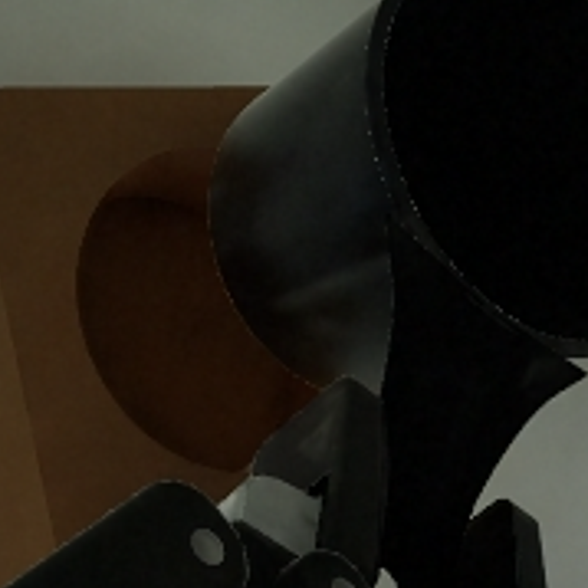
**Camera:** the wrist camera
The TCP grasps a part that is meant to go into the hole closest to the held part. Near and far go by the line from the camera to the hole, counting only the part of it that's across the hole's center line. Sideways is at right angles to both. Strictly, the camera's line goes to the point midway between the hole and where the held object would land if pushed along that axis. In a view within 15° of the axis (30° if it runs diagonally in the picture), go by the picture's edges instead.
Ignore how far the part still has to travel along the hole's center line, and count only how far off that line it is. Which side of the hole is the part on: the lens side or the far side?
the far side

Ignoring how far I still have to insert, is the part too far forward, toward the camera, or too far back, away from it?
It's too far back.
